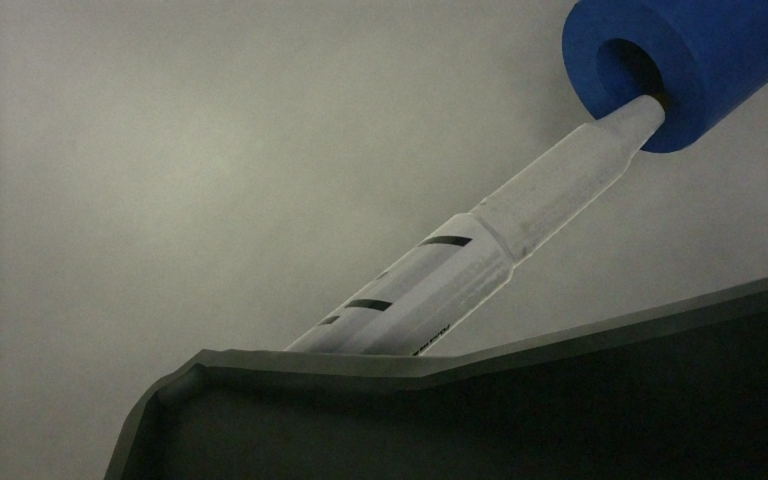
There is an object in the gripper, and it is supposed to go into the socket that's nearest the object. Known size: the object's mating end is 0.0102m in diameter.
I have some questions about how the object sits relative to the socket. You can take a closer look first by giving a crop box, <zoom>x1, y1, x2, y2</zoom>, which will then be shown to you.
<zoom>358, 0, 768, 410</zoom>
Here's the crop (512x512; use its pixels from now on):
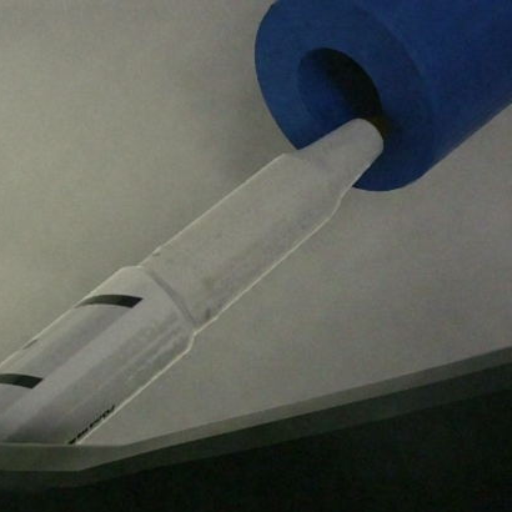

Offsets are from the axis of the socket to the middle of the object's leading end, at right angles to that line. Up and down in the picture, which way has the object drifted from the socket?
Down

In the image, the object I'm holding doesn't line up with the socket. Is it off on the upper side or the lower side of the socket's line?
lower

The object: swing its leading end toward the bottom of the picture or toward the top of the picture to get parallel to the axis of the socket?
down

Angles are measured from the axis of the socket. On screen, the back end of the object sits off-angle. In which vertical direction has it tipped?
Down

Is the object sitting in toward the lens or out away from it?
in

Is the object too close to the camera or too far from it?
Too close

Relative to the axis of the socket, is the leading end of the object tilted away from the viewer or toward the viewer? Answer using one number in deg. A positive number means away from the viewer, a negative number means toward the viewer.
-6

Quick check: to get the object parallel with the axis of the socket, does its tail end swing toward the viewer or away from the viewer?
toward

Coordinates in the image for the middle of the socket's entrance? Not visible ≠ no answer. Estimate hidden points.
x=338, y=95

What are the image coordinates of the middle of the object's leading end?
x=383, y=122

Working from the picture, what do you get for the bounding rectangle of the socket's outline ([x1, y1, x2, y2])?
[297, 47, 382, 142]

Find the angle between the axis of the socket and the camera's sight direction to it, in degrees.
52°

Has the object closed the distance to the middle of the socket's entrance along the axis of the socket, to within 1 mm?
yes

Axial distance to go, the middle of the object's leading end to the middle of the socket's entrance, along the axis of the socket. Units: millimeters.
0.1 mm

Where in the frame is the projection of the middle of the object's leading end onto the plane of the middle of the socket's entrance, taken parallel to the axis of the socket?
x=384, y=122
